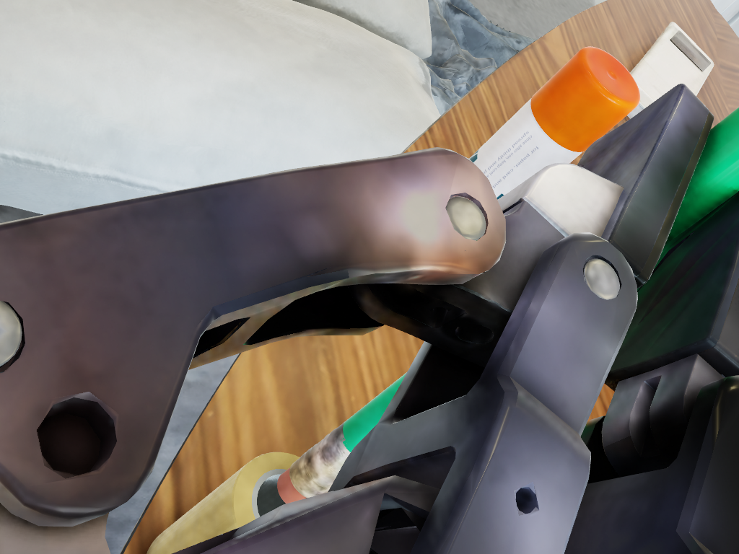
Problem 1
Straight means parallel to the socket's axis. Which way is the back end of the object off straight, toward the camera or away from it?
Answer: Away from the camera, by 8°.
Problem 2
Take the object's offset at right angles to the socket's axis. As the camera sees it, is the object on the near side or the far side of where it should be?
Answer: the far side
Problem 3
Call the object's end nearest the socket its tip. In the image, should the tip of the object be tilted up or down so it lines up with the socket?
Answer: up
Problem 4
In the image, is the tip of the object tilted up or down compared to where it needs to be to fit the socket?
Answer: down
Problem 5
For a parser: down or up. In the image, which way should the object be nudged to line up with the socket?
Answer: down
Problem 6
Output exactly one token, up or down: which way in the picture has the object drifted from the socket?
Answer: up
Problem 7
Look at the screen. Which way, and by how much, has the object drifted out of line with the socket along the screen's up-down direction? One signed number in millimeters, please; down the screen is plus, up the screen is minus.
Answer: -2.3 mm
